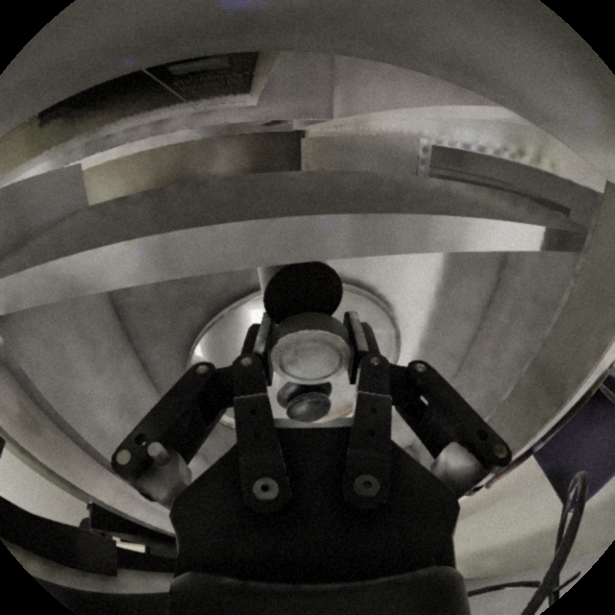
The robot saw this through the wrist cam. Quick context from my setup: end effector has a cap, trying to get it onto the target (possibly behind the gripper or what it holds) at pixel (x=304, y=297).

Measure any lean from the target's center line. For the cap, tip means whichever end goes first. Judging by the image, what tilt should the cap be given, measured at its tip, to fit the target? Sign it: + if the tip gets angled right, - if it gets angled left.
-13°
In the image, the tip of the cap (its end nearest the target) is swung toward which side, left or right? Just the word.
right
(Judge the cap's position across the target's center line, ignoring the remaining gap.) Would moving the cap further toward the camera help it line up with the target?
Yes
